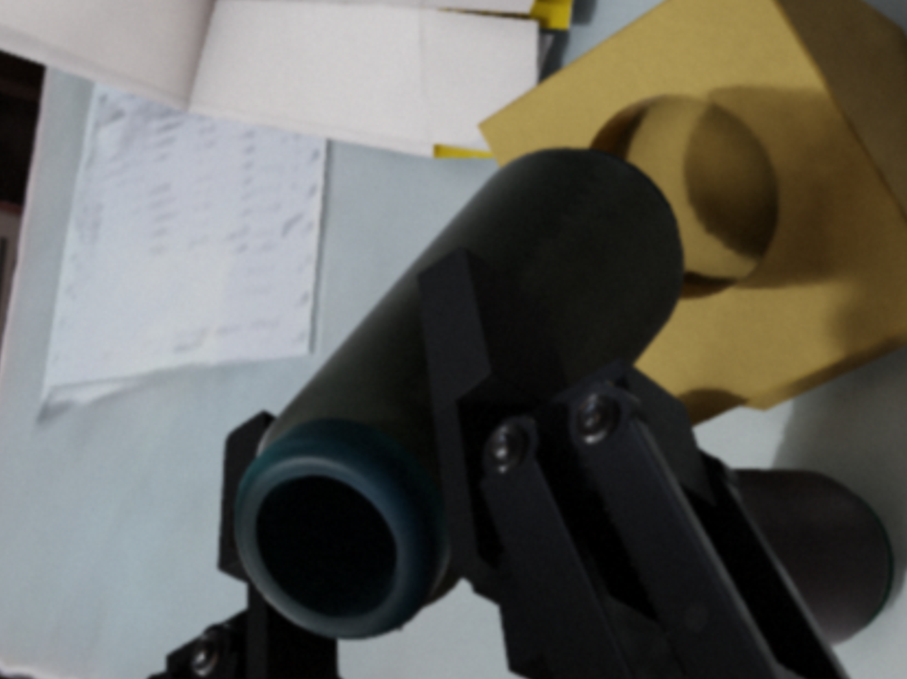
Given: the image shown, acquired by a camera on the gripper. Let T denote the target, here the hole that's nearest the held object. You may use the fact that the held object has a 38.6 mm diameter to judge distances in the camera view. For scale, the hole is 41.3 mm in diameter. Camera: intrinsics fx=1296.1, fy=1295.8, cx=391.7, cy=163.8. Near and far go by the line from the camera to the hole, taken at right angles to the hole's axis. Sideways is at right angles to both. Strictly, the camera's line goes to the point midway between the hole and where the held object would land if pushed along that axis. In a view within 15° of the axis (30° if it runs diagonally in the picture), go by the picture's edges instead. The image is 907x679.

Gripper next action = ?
Swing the held object's back end 10° up in the image and 6° away from the camera, pivoting on its leading end. Shift the held object 1.9 mm up in the image and 4.2 mm towards the camera. Then slide it straight in.
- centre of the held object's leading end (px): (582, 242)
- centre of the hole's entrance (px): (674, 197)
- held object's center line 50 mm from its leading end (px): (496, 344)
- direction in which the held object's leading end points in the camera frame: [0.38, -0.23, 0.90]
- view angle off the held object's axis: 22°
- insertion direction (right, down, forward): [0.53, -0.10, 0.84]
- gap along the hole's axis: 38.2 mm
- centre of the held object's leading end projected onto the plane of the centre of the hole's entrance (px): (659, 213)
